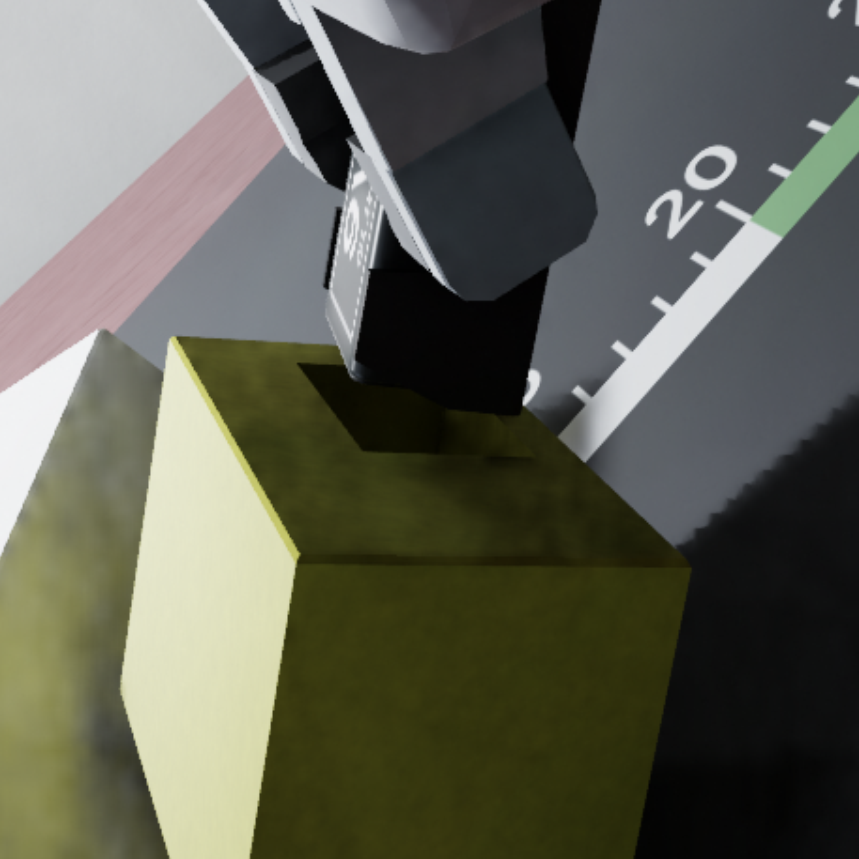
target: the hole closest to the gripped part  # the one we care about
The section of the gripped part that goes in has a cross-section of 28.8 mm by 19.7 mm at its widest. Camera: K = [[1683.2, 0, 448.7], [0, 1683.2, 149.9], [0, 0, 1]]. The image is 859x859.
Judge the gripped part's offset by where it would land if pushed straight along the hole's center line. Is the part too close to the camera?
Yes.
